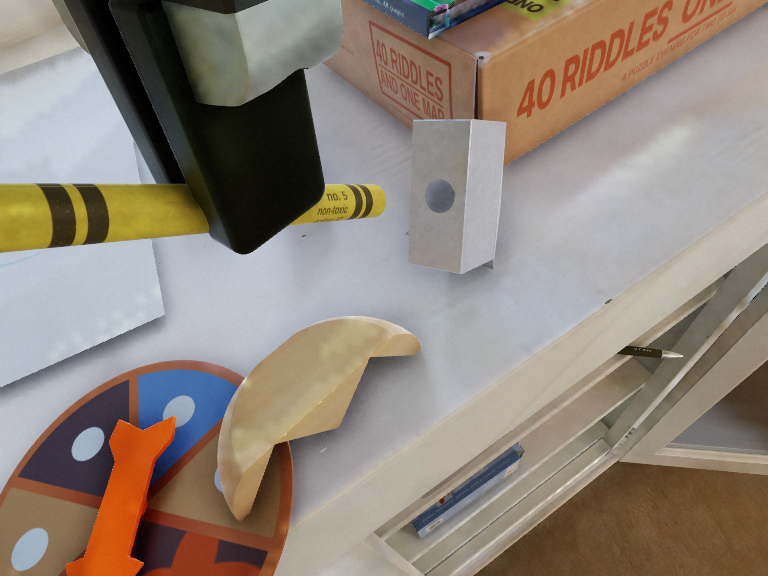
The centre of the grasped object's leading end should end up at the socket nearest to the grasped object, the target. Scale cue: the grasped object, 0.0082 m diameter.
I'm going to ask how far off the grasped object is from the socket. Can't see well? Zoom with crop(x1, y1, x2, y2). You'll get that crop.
crop(260, 60, 500, 300)
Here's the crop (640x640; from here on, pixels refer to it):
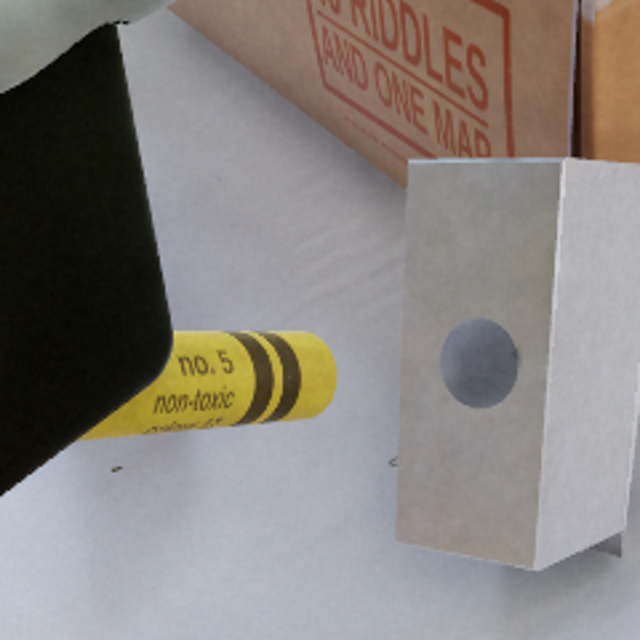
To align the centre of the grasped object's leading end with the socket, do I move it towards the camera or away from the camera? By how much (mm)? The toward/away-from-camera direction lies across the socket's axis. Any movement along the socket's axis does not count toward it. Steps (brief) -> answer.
Leading end at [303, 375], socket at [478, 363]
Gap along the axis ≈ 34.5 mm
Pushed straight in, it lands at [483, 347]
Its miss has a component of 7.3 px towards the camera
Scale that way ≈ 7.51 px/mm
Offset = 7.3 / 7.51 = 1.0 mm
Answer: Away, 1.0 mm
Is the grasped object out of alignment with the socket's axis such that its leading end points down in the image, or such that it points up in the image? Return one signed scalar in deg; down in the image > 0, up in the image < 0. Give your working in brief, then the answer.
Leading end at [303, 375]
10 mm back along its center line: [237, 378]
If it were straight, that would be at [235, 386]
The difference has a component of 7.4 px up in the image
At about 11.51 px/mm, that's 7.4 / 11.51 = 0.6 mm
Its back end leans asin(0.6 / 10) = 3° that way, so its leading end points down in the image
Answer: +3
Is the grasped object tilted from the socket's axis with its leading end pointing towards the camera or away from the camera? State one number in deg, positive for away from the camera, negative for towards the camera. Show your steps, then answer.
If it were straight, the grasped object would be seen about 38° from end-on
It's seen about 36° from end-on
Its back end leans 38 - 36 = 2° towards the camera, so its leading end points away from the camera
Answer: +2
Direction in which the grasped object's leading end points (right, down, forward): [0.57, -0.18, 0.80]
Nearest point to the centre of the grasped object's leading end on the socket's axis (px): [299, 396]
